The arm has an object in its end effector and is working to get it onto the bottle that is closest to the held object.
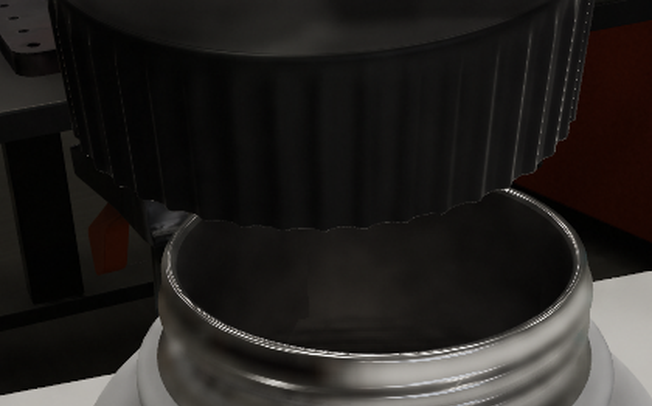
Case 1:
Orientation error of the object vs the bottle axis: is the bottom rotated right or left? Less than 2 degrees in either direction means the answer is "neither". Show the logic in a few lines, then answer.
Bottom at (320, 94)
10 mm back along its center line: (319, 25)
If it were straight, that would be at (319, 22)
The difference has a component of 0.3 px left
At about 7.62 px/mm, that's 0.3 / 7.62 = 0.0 mm
Its top leans asin(0.0 / 10) = 0° that way
Final answer: neither
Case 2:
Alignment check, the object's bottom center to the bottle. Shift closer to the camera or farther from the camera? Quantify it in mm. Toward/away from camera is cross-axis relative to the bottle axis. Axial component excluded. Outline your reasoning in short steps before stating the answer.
Bottom at (320, 94), bottle at (371, 247)
Gap along the axis ≈ 17.8 mm
Pushed straight on, it lands at (322, 213)
Its miss has a component of 34.3 px farther from the camera
Scale that way ≈ 3.21 px/mm
Offset = 34.3 / 3.21 = 10.7 mm
Final answer: 10.7 mm closer
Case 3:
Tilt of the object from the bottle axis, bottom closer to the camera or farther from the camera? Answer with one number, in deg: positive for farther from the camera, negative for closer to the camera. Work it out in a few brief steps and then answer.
Bottom at (320, 94)
10 mm back along its center line: (319, 25)
If it were straight, that would be at (319, 22)
The difference has a component of 2.9 px closer to the camera
At about 2.39 px/mm, that's 2.9 / 2.39 = 1.2 mm
Its top leans asin(1.2 / 10) = 7° that way, so its bottom points farther from the camera
Final answer: 7
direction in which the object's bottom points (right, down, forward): [0.06, 0.77, 0.64]
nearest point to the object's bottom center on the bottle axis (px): (372, 123)
